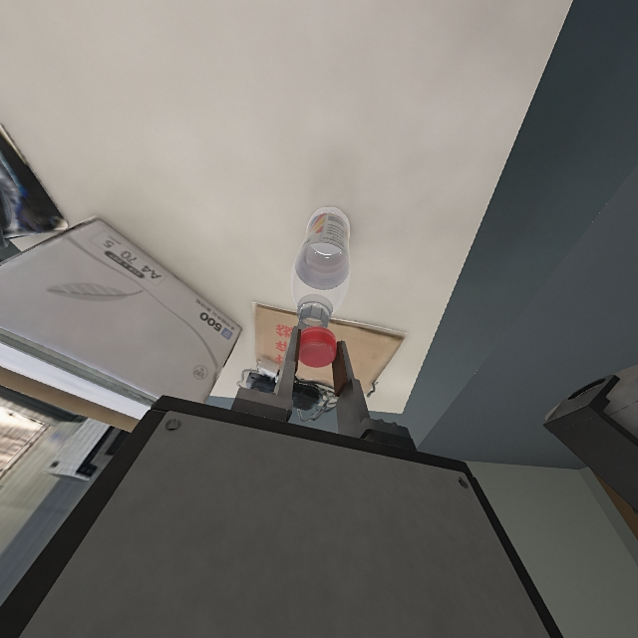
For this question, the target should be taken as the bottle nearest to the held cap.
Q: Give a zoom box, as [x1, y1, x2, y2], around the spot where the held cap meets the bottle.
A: [280, 280, 380, 380]
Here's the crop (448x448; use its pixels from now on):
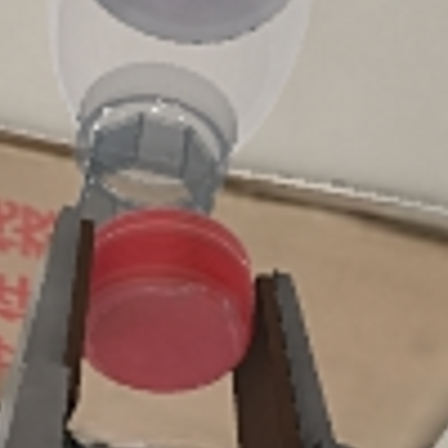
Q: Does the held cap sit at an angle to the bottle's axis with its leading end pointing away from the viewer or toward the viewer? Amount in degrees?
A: 5° away
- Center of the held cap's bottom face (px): [166, 269]
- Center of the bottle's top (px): [142, 213]
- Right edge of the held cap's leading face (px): [250, 279]
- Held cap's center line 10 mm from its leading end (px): [163, 308]
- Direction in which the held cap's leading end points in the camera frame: [0.05, -0.63, 0.77]
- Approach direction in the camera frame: [0.10, -0.69, 0.72]
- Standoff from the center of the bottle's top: 11.2 mm
